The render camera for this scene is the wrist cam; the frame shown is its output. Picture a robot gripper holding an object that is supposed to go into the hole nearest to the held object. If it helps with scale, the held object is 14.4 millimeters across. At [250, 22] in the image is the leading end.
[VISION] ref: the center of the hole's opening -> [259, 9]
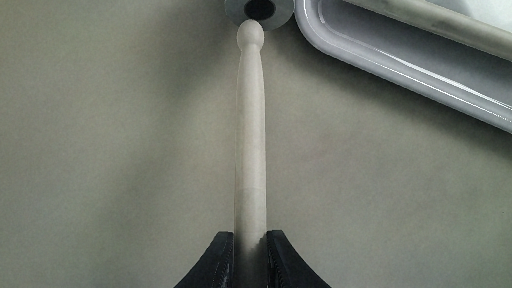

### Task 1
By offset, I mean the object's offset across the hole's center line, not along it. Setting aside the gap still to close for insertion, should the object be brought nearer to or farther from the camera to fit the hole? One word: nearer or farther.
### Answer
nearer

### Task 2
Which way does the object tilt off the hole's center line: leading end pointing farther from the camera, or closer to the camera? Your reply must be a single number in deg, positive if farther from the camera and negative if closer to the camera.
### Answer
1

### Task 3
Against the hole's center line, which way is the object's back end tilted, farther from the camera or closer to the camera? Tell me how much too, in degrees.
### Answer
closer, 1°

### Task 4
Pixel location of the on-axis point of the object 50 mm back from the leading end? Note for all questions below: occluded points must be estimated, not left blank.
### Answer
[250, 108]

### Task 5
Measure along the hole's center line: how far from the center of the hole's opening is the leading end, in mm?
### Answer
3.1 mm

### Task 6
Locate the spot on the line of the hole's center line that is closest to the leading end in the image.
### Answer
[259, 14]

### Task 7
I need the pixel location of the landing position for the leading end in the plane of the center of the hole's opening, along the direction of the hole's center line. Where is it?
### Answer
[250, 17]
